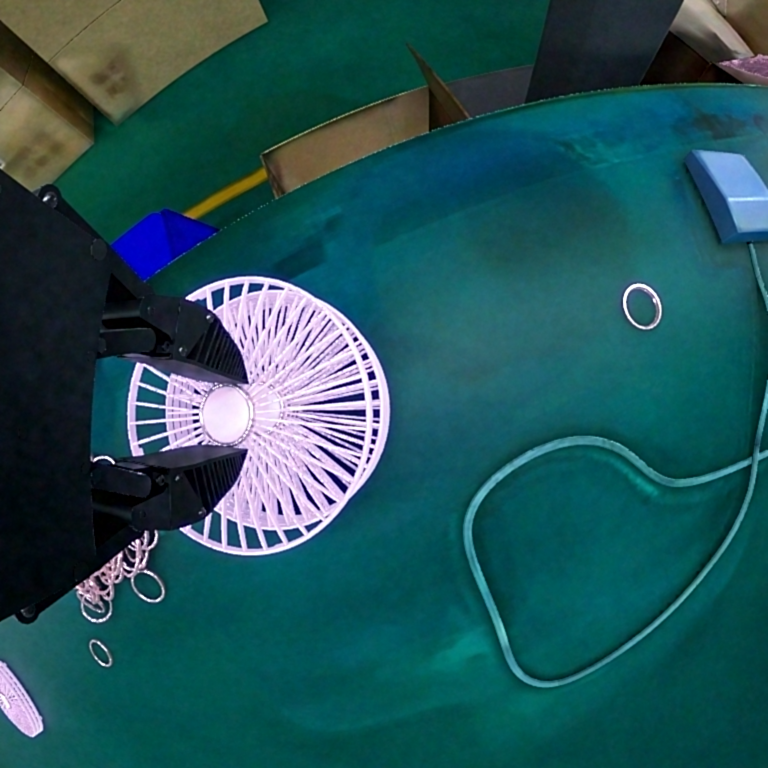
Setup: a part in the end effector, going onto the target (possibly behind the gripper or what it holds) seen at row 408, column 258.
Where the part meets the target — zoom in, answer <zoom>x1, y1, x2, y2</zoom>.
<zoom>20, 240, 440, 660</zoom>
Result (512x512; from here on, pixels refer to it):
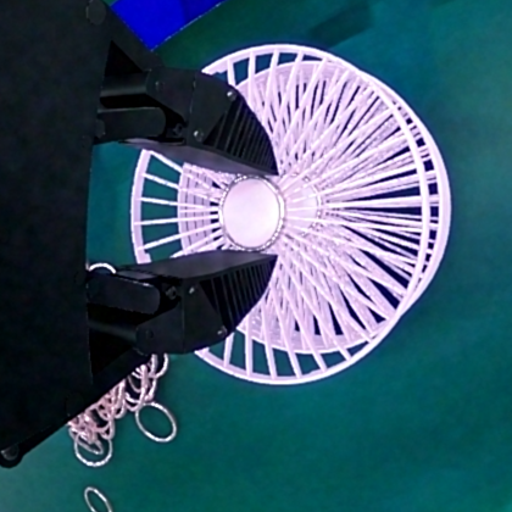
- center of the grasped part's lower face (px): (263, 213)
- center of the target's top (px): (290, 205)
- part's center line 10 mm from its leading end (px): (252, 213)
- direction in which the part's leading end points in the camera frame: [0.12, 0.09, 0.99]
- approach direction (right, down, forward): [0.11, 0.08, 0.99]
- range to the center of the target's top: 22.2 cm
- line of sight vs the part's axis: 29 degrees
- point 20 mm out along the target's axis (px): (270, 204)
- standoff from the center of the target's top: 22.9 mm
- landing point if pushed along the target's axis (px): (286, 214)
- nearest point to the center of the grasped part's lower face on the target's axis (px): (267, 204)
